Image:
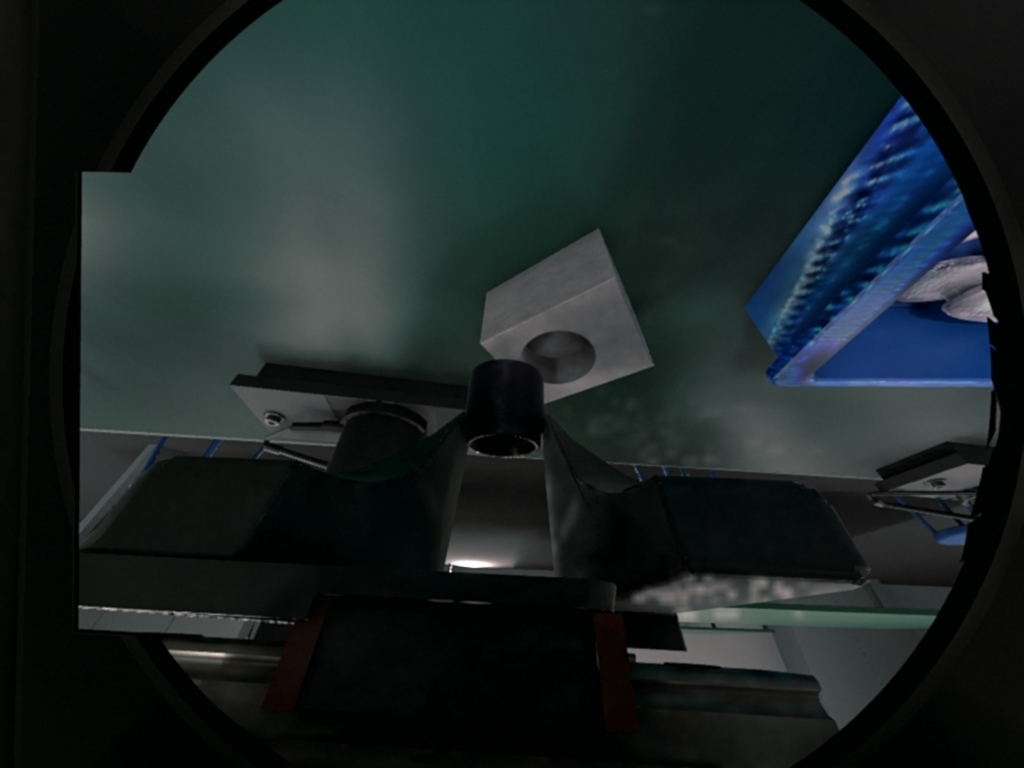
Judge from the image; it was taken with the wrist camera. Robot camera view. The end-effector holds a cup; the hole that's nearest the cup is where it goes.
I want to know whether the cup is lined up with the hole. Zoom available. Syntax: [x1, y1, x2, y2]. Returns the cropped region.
[310, 210, 640, 540]
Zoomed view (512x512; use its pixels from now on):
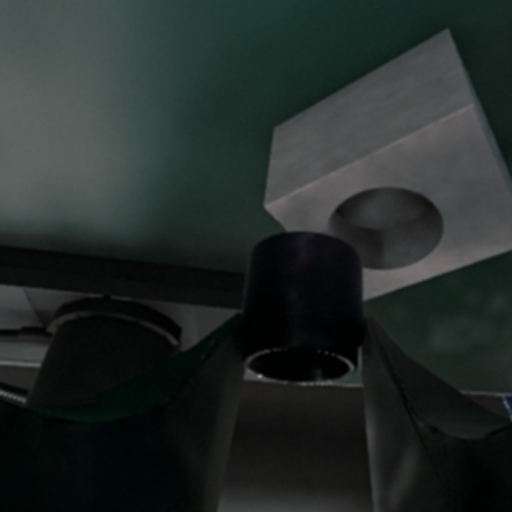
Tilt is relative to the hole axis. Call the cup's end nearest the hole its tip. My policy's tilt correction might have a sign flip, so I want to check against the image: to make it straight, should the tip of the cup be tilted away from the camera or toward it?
The tip should be tilted away from the camera.
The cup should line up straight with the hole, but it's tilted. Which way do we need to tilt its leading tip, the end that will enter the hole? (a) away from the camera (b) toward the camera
a
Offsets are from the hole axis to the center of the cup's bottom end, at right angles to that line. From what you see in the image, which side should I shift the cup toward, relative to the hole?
The right
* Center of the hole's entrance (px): [384, 232]
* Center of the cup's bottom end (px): [305, 262]
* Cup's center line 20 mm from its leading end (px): [303, 317]
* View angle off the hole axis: 46 deg
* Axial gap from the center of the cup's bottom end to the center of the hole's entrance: 12.5 mm
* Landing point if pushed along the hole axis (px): [307, 234]
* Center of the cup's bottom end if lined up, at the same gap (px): [387, 260]
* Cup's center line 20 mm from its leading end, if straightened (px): [303, 312]
